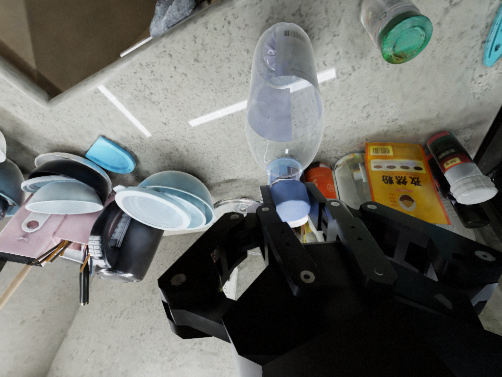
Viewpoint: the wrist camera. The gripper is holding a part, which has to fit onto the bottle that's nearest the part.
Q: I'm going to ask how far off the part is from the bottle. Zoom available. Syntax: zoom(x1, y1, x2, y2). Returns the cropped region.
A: zoom(230, 150, 330, 250)
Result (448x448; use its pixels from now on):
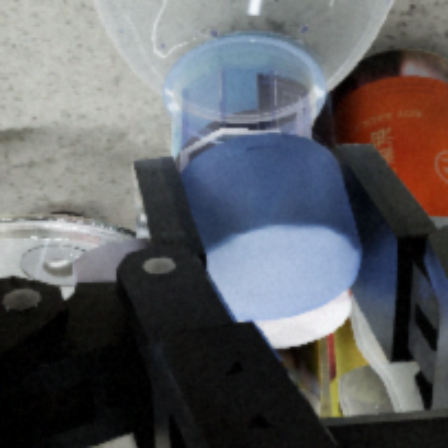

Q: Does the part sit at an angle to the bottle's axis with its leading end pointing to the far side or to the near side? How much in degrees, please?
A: 4° to the far side

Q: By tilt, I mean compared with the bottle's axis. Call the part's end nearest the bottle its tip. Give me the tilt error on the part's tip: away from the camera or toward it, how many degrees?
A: Away from the camera, 4°

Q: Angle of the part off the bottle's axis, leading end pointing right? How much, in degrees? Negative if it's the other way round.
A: -8

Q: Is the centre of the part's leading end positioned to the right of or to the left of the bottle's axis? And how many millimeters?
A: 2 mm right

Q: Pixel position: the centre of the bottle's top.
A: [244, 169]

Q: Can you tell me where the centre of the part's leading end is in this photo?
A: [255, 190]

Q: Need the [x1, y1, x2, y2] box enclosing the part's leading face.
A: [171, 132, 340, 240]

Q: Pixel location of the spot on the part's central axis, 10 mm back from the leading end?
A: [265, 235]

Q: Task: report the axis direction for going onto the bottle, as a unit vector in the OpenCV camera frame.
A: [0.08, -0.81, 0.58]

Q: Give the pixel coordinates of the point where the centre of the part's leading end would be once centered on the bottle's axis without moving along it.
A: [244, 185]

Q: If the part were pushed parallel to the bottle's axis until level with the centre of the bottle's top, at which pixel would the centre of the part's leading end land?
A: [255, 173]
